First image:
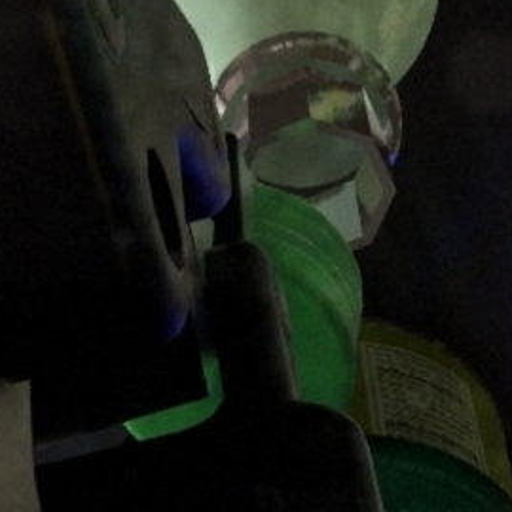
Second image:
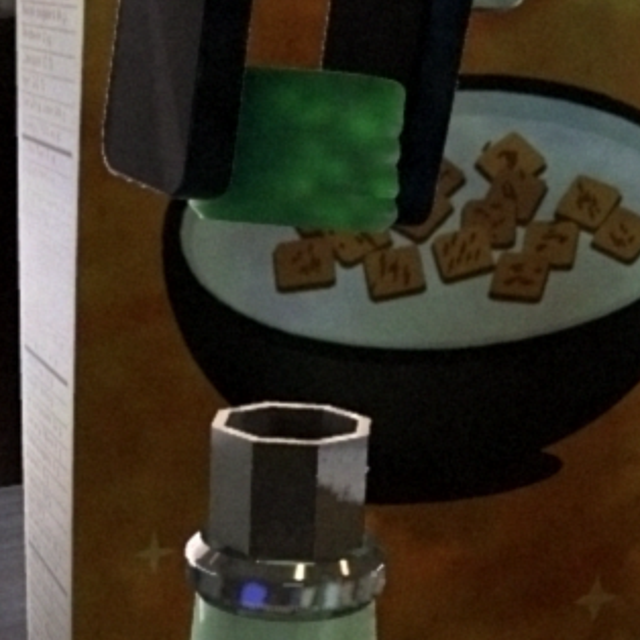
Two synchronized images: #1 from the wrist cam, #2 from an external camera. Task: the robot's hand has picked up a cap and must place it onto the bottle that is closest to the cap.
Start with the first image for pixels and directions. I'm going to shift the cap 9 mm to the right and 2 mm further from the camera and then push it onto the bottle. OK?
No. Tilt the cap's rear end 6° to the right and 5° further from the camera, pivoting on its leading end. Then make that move, and push it straight on.
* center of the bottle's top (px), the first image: (311, 192)
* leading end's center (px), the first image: (242, 284)
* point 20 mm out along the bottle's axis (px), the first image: (320, 281)
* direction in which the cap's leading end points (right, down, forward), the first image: [0.08, -0.34, 0.94]
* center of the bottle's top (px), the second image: (292, 422)
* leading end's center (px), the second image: (291, 225)
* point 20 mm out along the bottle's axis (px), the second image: (298, 261)
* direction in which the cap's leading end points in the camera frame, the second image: [-0.08, 0.97, 0.21]
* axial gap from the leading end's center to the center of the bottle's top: 23 mm
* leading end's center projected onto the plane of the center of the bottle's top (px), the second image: (284, 405)
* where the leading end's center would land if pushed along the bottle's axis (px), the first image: (239, 181)
